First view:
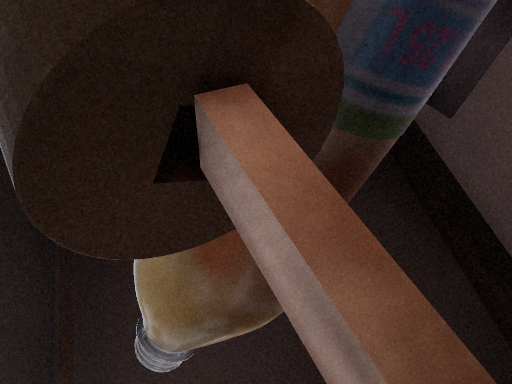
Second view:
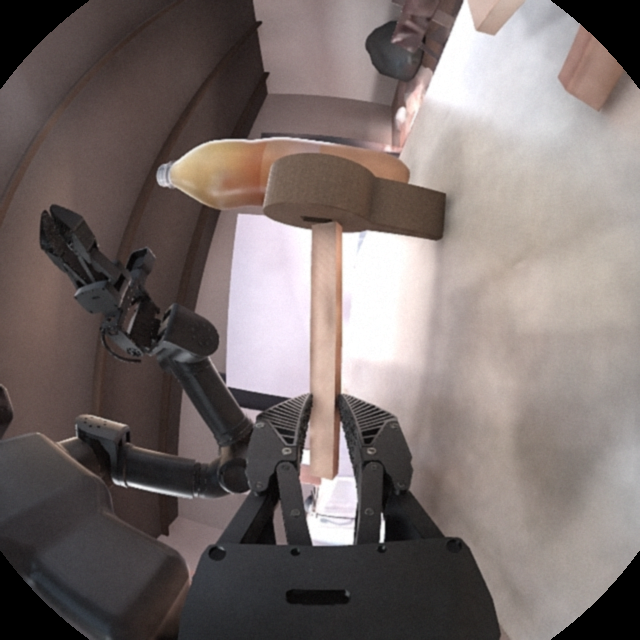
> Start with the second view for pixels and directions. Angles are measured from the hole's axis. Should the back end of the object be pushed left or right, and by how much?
Left, 7.2°

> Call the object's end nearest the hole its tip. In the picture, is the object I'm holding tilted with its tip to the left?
Yes

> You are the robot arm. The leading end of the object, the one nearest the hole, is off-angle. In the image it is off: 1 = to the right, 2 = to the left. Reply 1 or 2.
2

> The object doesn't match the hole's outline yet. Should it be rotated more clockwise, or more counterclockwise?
It should be rotated more clockwise.

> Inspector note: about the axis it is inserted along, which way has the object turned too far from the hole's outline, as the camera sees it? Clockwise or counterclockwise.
counterclockwise

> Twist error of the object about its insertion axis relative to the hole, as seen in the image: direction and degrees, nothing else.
counterclockwise 19.2°

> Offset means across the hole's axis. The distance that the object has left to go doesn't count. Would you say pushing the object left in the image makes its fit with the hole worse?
No

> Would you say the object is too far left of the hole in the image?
No

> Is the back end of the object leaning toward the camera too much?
Yes

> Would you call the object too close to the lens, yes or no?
No

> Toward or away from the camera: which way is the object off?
Away from the camera

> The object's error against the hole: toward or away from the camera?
Away

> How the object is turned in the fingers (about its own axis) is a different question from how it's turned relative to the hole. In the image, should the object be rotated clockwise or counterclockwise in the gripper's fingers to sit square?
clockwise
